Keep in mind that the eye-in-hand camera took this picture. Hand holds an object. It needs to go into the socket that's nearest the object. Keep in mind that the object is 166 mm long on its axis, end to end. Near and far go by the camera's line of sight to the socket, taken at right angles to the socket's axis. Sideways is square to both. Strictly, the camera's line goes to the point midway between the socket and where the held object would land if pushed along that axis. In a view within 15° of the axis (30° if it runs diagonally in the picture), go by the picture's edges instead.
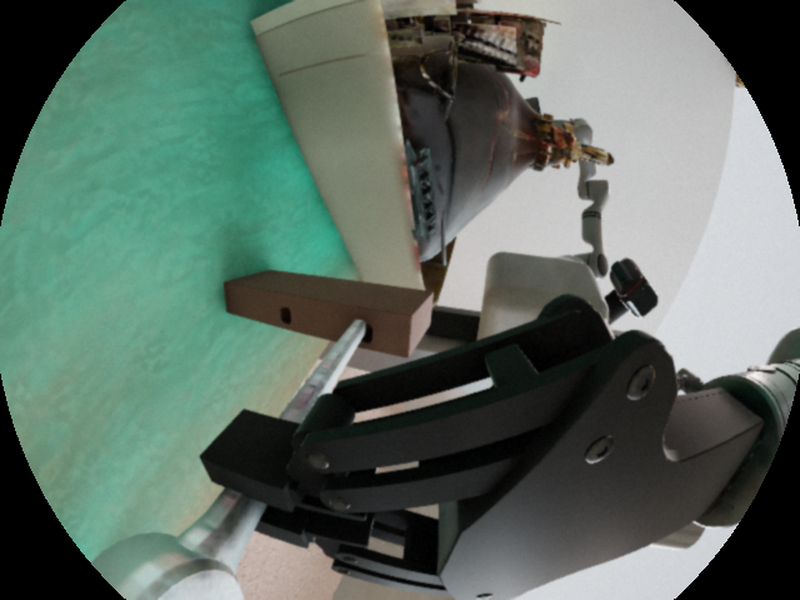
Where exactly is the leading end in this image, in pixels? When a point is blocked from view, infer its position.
[359, 327]
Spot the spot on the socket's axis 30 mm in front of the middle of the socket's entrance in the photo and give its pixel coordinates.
[339, 355]
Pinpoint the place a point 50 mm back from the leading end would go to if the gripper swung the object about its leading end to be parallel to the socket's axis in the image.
[306, 367]
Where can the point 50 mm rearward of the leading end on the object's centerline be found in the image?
[331, 369]
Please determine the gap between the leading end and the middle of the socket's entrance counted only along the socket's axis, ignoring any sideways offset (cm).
0.4 cm
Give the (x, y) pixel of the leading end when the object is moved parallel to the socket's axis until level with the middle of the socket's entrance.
[362, 324]
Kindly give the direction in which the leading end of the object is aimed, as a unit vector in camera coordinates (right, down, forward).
[0.09, -0.24, 0.97]
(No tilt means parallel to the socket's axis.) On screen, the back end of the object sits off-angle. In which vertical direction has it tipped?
Down
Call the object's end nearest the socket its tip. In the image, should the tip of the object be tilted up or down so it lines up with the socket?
down
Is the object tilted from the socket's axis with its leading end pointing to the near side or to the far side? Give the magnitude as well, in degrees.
Far side, 11 deg
